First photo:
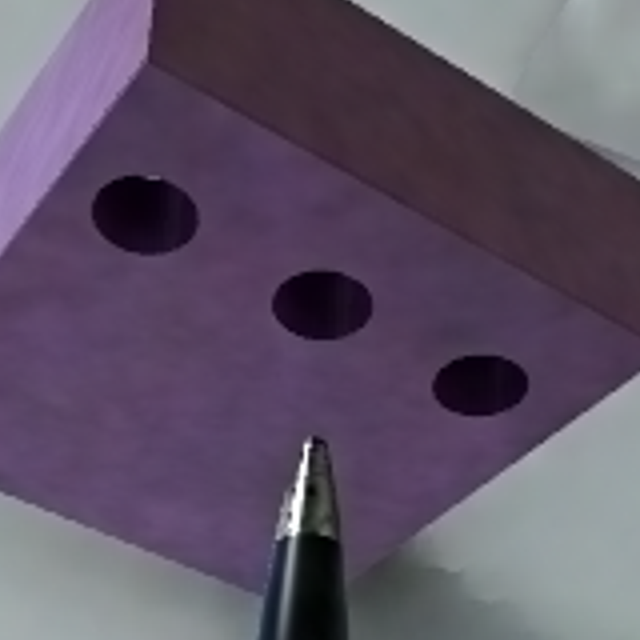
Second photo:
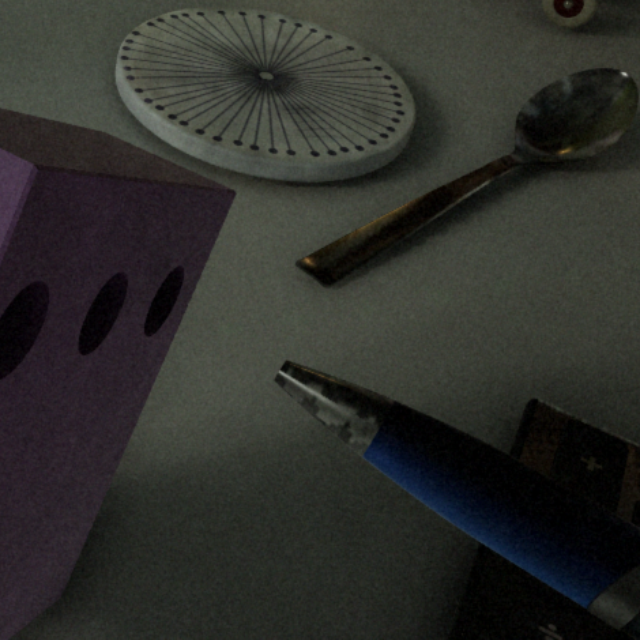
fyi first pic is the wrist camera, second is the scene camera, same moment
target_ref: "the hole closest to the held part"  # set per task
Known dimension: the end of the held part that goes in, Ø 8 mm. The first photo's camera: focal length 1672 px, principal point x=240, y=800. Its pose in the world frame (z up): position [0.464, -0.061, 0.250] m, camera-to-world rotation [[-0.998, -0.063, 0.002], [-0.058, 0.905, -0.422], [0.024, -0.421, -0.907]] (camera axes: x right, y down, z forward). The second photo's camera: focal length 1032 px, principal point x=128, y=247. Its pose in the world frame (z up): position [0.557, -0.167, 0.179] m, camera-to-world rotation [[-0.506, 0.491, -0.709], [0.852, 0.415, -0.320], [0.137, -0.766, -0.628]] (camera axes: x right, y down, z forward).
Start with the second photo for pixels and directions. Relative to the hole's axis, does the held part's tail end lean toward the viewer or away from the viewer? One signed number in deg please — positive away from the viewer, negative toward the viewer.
4

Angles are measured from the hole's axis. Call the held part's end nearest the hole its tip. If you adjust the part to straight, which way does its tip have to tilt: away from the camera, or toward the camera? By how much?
Away from the camera, 4 degrees

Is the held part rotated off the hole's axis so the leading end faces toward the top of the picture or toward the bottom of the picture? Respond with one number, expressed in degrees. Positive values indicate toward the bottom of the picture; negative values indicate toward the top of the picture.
-4

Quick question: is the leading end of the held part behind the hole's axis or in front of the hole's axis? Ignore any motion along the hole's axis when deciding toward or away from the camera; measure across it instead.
in front
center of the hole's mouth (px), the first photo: x=322, y=306
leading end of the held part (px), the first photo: x=314, y=444
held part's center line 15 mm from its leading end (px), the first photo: x=308, y=554
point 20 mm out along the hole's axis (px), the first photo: x=316, y=429
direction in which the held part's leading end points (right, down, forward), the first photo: [0.06, -0.94, 0.33]
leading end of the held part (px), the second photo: x=280, y=370
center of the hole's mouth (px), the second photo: x=103, y=313
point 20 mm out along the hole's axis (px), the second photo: x=225, y=376
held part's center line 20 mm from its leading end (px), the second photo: x=417, y=452
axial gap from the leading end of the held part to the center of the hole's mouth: 27.0 mm
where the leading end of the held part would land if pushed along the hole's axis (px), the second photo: x=107, y=283
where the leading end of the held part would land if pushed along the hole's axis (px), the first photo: x=322, y=272

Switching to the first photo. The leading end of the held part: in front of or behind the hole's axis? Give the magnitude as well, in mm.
6.2 mm in front

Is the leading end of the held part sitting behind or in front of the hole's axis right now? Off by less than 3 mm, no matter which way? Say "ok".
in front

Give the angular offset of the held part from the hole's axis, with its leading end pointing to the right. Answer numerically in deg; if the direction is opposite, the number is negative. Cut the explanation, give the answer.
0
